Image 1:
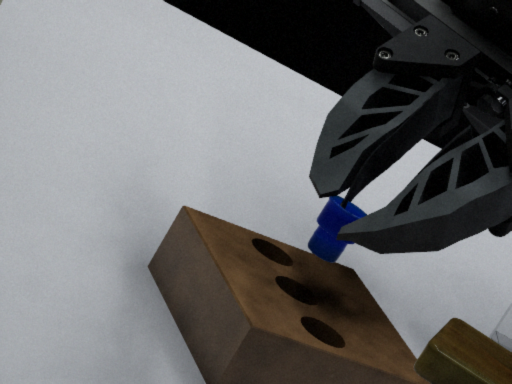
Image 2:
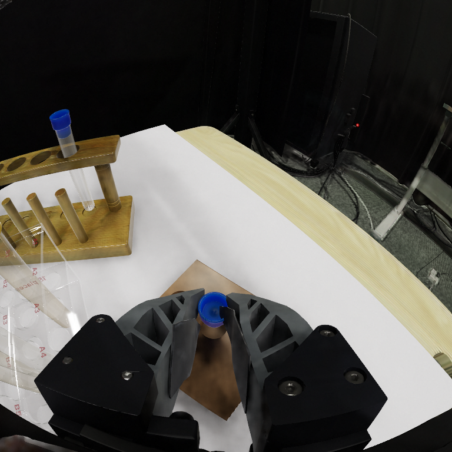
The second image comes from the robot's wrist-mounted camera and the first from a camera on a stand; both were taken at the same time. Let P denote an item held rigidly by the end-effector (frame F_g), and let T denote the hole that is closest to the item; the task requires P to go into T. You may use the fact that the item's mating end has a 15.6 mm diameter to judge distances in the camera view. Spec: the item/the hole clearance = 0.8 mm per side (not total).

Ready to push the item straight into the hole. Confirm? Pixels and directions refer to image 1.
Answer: Not yet. Swing the item's top 3.4° towards the camera, pivoting on its bottom. Move the item 0.9 mm towards the camera. Then guide it straight in.
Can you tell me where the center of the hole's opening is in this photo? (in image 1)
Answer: [296, 290]
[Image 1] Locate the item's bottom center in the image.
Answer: [320, 254]
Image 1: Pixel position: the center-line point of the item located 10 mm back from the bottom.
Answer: [335, 230]
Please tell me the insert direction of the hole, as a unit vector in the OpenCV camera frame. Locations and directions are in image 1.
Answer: [-0.49, 0.82, 0.28]
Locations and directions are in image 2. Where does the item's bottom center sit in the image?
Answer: [213, 318]
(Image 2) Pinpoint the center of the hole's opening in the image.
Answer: [213, 325]
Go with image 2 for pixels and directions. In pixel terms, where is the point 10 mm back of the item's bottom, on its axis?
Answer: [214, 313]
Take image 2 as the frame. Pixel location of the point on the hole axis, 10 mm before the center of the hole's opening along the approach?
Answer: [213, 320]
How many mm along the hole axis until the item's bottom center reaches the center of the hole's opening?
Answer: 15.2 mm
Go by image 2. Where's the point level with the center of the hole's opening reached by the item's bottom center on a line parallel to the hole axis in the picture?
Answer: [213, 327]
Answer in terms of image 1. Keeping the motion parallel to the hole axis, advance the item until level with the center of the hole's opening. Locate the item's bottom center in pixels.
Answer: [298, 290]
